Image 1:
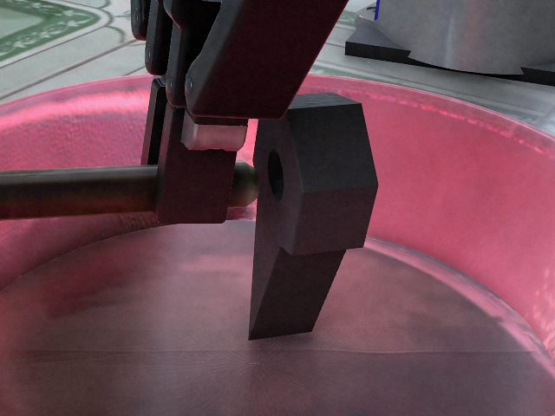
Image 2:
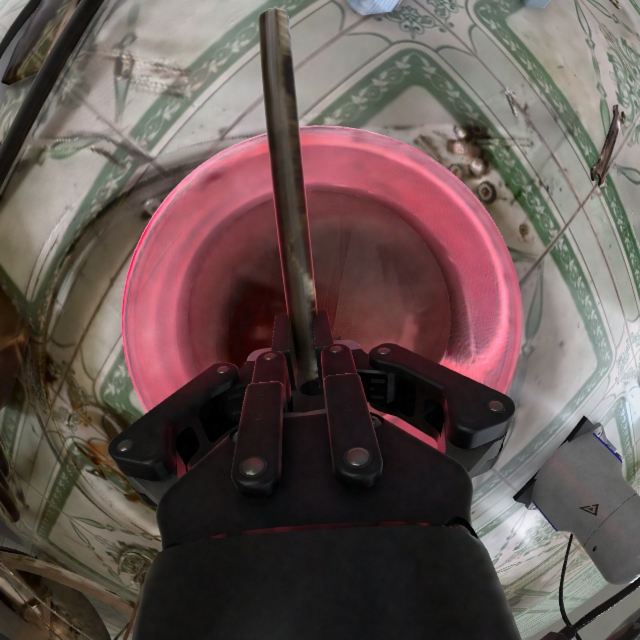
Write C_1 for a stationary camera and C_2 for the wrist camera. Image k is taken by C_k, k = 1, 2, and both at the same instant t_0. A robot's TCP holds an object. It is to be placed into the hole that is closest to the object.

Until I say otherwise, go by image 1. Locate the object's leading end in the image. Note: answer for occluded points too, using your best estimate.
x=258, y=183
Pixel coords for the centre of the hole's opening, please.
x=275, y=175
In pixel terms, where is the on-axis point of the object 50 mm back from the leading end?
x=105, y=190
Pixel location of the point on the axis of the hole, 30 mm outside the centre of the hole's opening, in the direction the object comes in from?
x=185, y=183
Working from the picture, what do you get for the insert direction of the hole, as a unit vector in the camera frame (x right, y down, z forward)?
[0.95, -0.10, 0.29]
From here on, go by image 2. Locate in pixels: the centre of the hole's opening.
x=314, y=388
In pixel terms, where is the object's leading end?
x=310, y=377
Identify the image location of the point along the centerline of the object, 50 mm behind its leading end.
x=299, y=290
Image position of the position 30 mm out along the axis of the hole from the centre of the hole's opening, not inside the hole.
x=310, y=337
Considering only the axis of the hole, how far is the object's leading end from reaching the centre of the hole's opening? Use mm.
6.2 mm
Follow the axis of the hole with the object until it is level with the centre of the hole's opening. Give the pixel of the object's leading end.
x=311, y=386
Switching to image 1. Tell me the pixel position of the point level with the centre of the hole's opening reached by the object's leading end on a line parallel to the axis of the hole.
x=277, y=181
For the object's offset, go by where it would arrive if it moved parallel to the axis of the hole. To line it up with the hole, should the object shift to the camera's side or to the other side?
the other side
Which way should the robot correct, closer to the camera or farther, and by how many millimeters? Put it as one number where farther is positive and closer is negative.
+0.9 mm
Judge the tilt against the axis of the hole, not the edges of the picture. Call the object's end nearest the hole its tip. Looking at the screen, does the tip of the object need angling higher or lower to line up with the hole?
Higher
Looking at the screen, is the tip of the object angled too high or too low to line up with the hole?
Too low
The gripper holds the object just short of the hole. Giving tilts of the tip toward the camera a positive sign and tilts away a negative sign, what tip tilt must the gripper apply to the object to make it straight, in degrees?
+3°
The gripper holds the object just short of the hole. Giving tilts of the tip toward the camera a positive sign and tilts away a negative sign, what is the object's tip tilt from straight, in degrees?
-3°
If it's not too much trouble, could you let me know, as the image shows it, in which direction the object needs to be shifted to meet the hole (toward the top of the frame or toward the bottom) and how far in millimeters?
Toward the top of the frame, 2.2 mm
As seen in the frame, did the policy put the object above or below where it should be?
Below
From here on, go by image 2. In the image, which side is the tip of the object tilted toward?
Right
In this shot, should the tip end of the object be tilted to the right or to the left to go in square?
It should be tilted to the left.
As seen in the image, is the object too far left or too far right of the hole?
Too far left
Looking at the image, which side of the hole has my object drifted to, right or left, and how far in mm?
Left, 1.8 mm
